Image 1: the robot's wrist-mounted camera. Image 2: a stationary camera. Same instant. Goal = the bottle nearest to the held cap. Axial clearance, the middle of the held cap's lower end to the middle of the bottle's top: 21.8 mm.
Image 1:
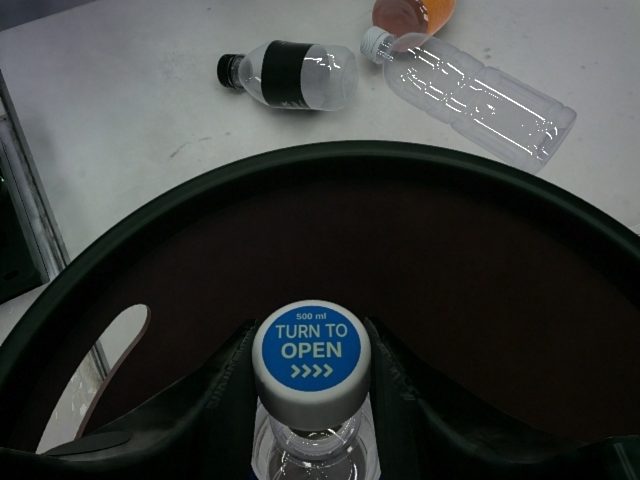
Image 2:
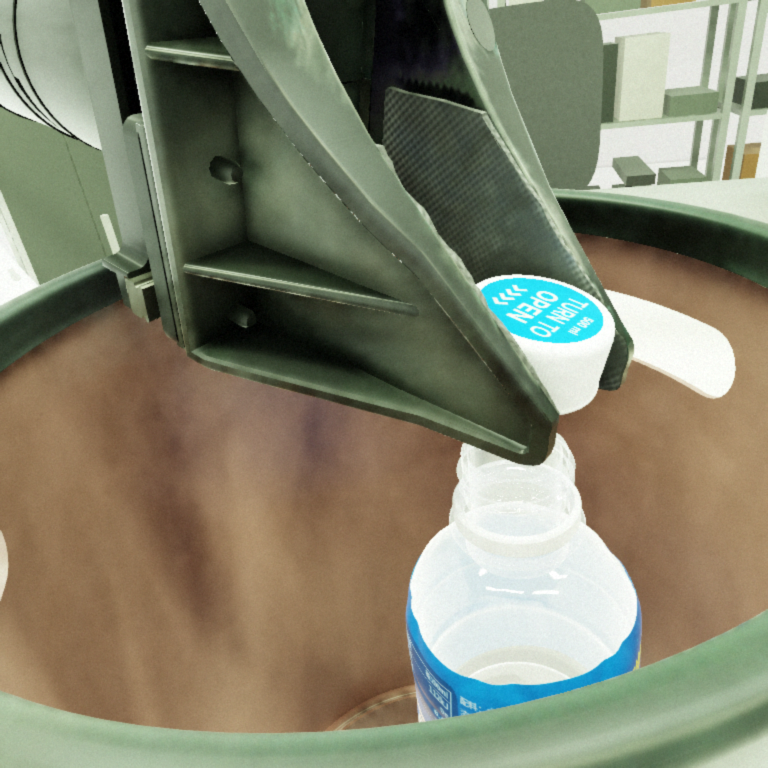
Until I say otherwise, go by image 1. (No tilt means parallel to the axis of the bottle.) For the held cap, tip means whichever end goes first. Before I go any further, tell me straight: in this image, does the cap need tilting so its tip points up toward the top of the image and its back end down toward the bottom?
Yes
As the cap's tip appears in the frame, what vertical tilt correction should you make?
Tip tilted up
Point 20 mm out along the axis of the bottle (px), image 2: x=513, y=374
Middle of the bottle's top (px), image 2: x=514, y=449
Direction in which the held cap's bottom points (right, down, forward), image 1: [0.02, 0.69, 0.72]
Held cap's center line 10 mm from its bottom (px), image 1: x=311, y=356
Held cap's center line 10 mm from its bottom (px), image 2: x=533, y=328
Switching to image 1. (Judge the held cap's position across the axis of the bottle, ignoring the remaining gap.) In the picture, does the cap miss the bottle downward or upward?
It misses upward in the picture.
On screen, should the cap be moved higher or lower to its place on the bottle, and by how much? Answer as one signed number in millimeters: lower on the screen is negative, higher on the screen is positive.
-2.2 mm
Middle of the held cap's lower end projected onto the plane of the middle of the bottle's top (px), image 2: x=523, y=451
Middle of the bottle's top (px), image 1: x=314, y=402
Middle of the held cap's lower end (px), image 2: x=523, y=368
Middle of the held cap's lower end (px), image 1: x=313, y=375
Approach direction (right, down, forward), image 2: [0.11, 0.86, 0.49]
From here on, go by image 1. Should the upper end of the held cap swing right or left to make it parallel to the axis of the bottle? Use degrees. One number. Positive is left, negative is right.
-0.9
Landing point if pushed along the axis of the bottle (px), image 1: x=314, y=394
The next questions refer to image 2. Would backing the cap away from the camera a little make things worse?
No
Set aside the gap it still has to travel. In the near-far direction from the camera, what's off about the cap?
It's too near the camera.
